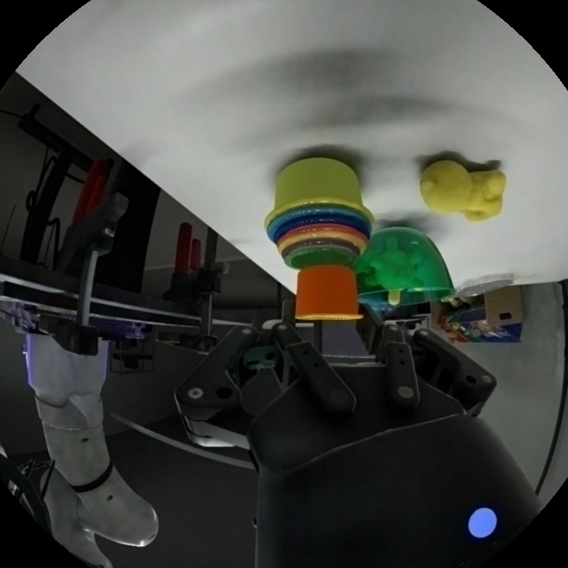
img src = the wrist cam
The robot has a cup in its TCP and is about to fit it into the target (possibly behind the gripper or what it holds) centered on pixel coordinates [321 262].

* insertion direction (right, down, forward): [0.01, -0.98, 0.21]
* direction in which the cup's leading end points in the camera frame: [0.02, -0.98, 0.18]
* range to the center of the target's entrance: 17.6 cm

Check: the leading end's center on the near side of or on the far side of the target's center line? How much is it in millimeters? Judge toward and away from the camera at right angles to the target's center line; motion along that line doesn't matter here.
Unclear from this view: probably between 8.0 mm to the near side and 3.0 mm to the far side. A closer look or another angle would help.
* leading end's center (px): [326, 271]
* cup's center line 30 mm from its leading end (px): [326, 312]
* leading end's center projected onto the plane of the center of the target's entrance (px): [326, 261]

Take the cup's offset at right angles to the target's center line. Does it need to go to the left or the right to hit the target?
left

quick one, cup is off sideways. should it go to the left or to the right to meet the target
to the left
